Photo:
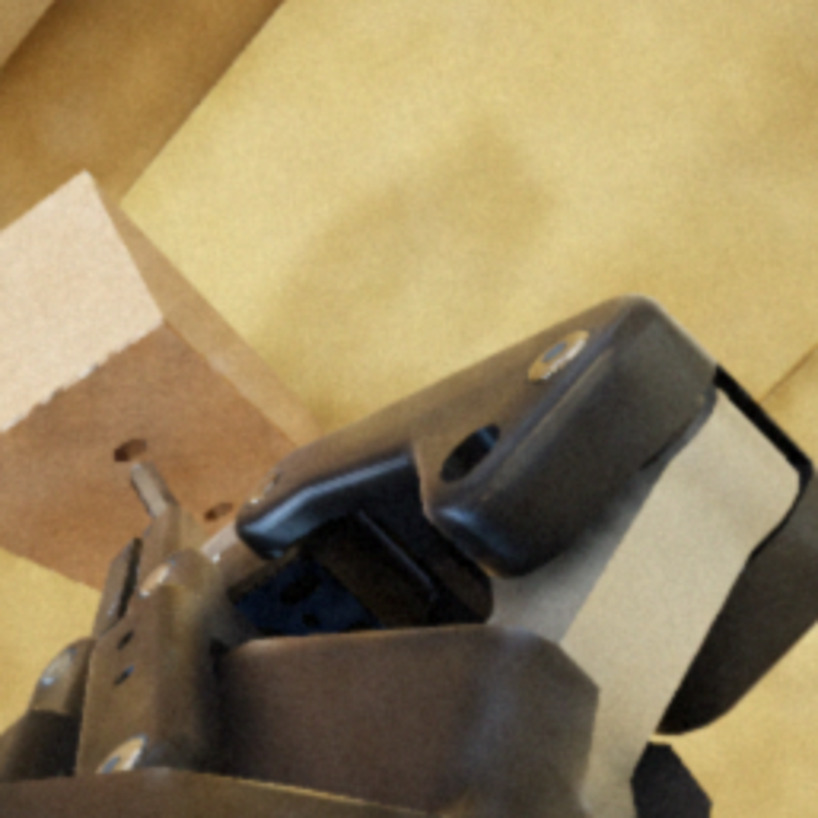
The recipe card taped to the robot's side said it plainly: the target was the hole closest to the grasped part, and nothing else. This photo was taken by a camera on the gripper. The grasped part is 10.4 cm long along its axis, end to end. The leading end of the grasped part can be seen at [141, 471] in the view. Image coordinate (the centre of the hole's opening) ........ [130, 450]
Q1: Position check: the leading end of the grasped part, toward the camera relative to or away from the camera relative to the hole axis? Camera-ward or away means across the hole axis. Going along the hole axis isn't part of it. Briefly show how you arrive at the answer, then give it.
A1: Leading end at [141, 471], hole at [130, 450]
Gap along the axis ≈ 2.3 mm
Pushed straight in, it lands at [136, 461]
Its miss has a component of 12.1 px away from the camera
Scale that way ≈ 2.74 px/mm
Offset = 12.1 / 2.74 = 4.4 mm
So: away
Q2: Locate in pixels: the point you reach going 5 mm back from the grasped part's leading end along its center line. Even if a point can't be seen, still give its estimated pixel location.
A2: [153, 491]
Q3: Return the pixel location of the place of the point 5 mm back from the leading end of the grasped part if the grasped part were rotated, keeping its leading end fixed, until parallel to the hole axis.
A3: [152, 494]
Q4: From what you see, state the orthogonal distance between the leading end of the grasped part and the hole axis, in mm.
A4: 4.4 mm
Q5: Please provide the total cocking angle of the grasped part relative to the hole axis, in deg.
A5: 9°
